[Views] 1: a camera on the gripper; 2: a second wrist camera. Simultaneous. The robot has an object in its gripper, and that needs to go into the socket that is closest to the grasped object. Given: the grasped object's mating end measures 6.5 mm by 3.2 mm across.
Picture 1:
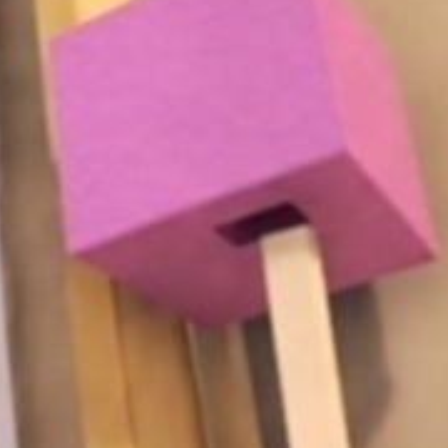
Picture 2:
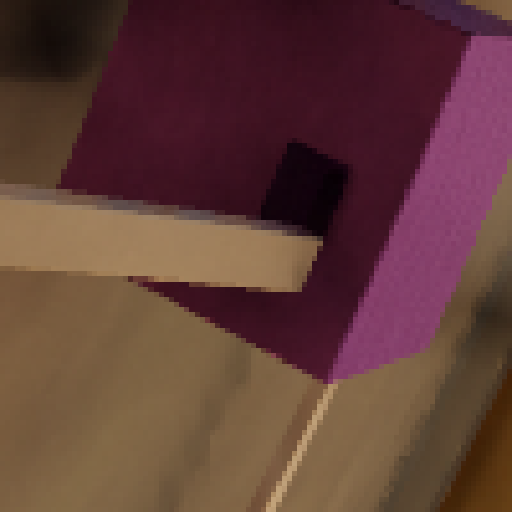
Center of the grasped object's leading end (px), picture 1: [287, 234]
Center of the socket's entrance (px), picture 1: [262, 225]
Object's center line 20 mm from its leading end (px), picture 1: [318, 396]
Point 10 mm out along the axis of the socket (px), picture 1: [274, 297]
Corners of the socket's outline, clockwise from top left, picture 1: [210, 228], [289, 200], [313, 222], [237, 248]
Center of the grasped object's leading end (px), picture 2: [298, 259]
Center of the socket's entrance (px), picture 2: [300, 202]
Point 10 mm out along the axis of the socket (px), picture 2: [264, 206]
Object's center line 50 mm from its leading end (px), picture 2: [23, 247]
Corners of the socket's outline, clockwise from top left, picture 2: [290, 137], [353, 167], [311, 267], [249, 235]
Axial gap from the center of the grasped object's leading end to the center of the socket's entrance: 4.2 mm
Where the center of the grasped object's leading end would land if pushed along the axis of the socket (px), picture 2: [313, 256]
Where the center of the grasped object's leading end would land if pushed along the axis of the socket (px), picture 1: [282, 203]
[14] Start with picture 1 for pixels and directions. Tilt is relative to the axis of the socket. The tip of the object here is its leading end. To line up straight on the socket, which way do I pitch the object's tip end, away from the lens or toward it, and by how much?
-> Away from the lens, 7°
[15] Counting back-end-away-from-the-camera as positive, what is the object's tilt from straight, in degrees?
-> 7 degrees
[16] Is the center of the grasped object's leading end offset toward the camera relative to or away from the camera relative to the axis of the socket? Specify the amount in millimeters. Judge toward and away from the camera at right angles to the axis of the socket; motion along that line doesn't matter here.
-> Toward, 4.8 mm
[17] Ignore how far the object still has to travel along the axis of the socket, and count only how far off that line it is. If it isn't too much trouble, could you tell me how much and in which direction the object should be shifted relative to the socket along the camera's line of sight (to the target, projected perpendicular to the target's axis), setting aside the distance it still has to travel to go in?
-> 4.8 mm away from the camera
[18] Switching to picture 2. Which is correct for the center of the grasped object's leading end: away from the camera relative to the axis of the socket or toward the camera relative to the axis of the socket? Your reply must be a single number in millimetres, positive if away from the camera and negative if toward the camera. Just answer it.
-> -0.7
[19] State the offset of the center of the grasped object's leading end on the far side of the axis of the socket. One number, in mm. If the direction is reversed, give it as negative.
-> -0.7
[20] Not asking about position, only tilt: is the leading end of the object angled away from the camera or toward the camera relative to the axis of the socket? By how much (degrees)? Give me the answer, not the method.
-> Toward, 4°
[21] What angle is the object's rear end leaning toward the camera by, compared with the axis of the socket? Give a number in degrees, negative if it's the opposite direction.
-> -4
